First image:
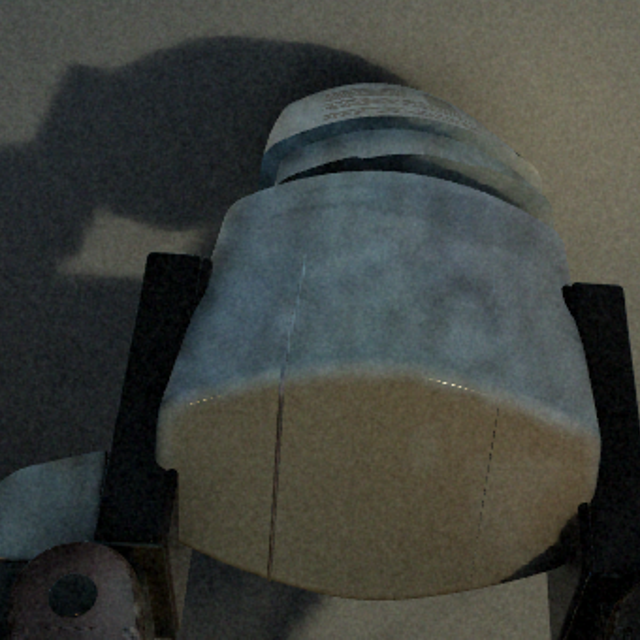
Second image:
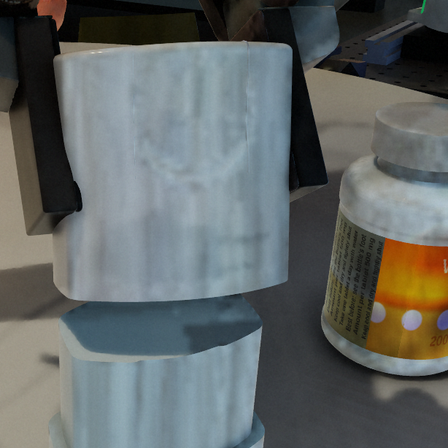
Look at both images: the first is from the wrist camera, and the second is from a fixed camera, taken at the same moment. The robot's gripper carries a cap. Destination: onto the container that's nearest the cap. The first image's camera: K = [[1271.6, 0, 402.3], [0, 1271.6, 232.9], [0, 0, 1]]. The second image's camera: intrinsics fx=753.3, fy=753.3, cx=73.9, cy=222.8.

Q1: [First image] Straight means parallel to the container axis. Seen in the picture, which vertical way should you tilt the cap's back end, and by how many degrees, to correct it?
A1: Up, 16°
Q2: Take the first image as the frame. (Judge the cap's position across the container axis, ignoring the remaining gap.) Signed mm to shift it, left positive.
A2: -3.1 mm
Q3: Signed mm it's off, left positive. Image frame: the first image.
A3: 3.1 mm
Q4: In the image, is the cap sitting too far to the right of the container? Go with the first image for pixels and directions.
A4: No
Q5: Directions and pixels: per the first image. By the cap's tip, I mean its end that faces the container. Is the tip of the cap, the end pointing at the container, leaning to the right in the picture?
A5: Yes
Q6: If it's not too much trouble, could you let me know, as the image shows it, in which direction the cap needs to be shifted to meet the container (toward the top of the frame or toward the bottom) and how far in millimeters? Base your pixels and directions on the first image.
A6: Toward the top of the frame, 2.6 mm
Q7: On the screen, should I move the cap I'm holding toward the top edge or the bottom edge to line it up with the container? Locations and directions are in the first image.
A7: top
